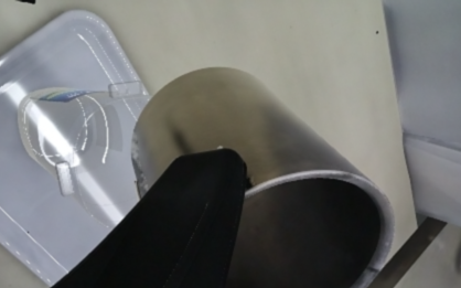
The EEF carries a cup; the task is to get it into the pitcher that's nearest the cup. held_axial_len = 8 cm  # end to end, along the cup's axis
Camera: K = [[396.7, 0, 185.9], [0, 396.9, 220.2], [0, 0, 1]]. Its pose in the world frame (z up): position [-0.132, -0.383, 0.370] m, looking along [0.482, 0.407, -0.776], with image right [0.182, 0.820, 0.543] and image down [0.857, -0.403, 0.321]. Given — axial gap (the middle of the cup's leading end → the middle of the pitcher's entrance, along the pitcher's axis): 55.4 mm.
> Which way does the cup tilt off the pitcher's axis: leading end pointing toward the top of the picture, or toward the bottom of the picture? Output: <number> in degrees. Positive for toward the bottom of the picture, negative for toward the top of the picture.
-22
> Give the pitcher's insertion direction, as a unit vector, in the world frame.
[0.00, 0.00, -1.00]
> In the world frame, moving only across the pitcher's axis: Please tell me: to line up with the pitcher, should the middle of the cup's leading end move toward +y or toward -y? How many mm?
-y, 9.9 mm
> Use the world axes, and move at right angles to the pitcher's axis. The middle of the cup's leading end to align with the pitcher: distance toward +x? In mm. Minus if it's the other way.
+18.5
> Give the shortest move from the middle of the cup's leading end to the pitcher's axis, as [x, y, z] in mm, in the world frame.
[18.5, -9.9, 0.0]
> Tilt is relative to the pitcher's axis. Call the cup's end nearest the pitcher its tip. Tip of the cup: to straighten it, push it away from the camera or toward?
Toward
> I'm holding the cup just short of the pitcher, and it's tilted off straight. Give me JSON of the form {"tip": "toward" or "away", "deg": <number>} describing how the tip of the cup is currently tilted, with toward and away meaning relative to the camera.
{"tip": "away", "deg": 10}
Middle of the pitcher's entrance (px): [142, 165]
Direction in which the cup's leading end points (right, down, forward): [-0.23, -0.61, 0.76]
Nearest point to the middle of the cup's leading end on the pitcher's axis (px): [197, 191]
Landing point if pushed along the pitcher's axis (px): [150, 128]
